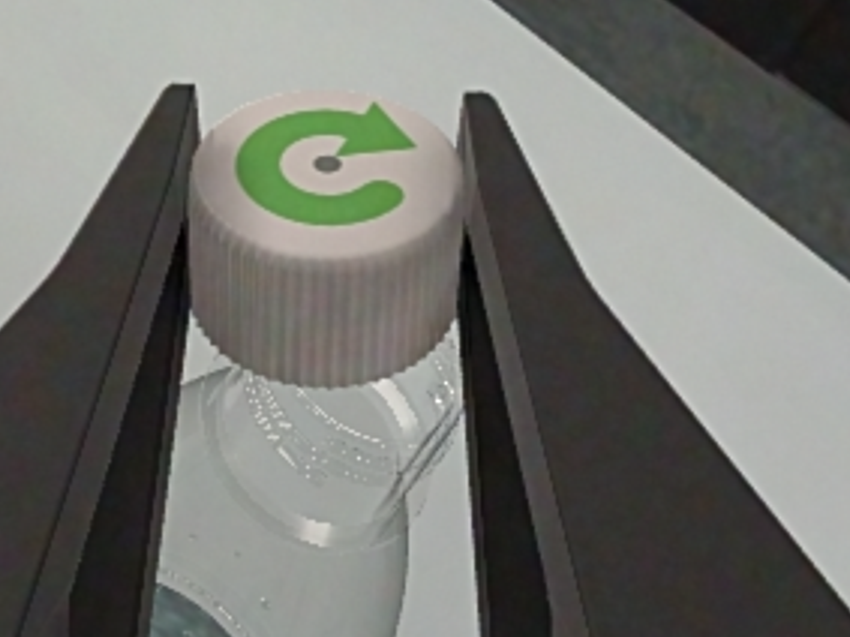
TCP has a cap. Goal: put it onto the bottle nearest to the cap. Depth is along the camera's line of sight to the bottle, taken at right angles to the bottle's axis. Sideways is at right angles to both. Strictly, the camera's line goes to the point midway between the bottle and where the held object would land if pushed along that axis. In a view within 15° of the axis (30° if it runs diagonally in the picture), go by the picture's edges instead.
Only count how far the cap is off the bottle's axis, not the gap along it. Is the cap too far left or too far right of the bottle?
left

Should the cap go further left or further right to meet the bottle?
right

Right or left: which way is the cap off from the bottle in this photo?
It's off to the left.

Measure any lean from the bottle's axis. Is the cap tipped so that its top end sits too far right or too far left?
left

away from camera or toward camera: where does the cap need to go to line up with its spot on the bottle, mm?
away from camera, 9 mm
